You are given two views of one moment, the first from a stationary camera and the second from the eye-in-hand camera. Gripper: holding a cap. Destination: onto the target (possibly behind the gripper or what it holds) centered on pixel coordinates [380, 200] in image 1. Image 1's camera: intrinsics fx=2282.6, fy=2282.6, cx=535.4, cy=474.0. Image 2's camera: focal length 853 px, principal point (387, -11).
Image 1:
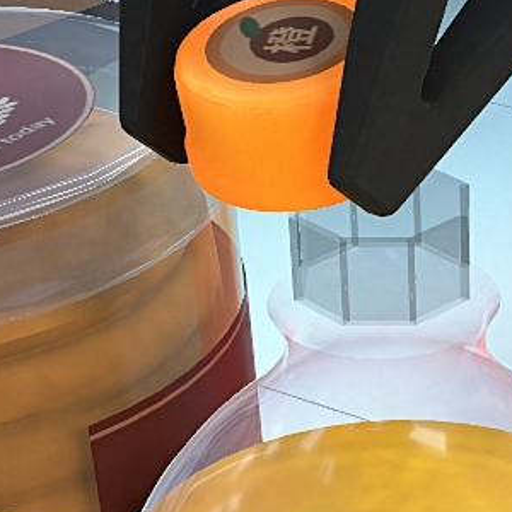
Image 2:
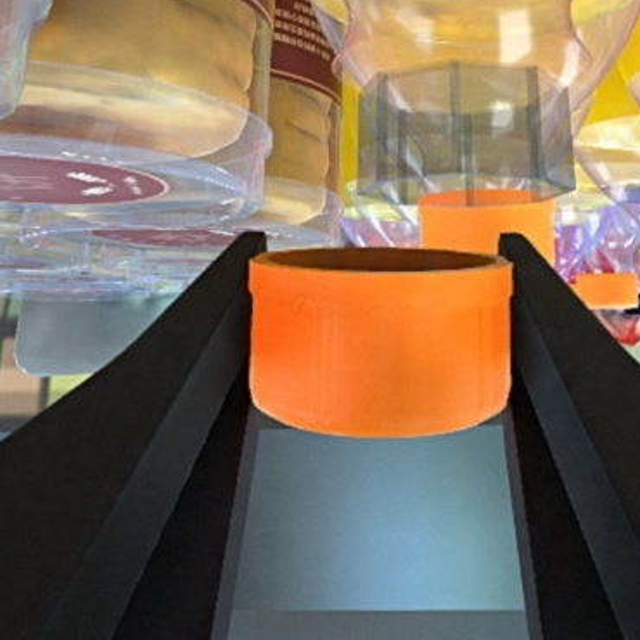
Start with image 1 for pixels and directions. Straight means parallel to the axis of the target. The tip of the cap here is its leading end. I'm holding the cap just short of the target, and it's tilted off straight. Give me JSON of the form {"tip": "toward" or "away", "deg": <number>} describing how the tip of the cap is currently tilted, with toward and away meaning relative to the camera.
{"tip": "away", "deg": 8}
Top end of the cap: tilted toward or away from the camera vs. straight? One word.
toward
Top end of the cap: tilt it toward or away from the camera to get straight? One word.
away
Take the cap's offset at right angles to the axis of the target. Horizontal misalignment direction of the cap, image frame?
left
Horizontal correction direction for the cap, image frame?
right
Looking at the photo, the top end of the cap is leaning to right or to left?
left
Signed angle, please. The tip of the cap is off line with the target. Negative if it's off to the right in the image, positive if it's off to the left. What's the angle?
-7°
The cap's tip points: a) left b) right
b
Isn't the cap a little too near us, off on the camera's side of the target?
No
